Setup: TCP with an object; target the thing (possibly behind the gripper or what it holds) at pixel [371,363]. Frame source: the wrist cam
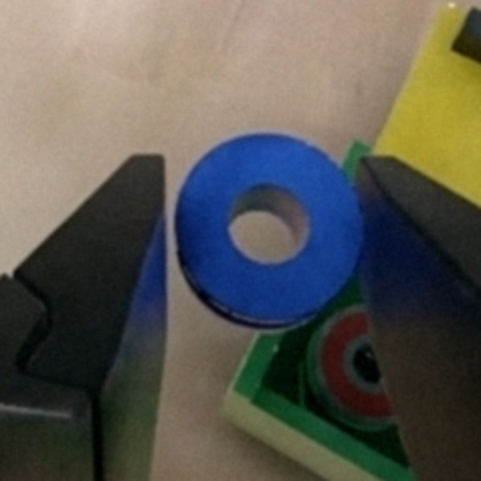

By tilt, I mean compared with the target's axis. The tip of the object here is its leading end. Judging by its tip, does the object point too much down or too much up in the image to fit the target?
up
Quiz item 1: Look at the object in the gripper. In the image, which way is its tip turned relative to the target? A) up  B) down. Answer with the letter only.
A
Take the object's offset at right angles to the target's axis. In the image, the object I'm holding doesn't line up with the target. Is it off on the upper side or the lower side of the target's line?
upper
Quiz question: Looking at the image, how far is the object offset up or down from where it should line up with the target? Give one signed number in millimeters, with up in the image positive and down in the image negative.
+7.2 mm
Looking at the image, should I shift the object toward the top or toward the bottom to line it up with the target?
Shift it toward the bottom of the image.
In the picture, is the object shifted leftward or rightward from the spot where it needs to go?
It's shifted leftward.
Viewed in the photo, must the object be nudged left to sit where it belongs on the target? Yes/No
No
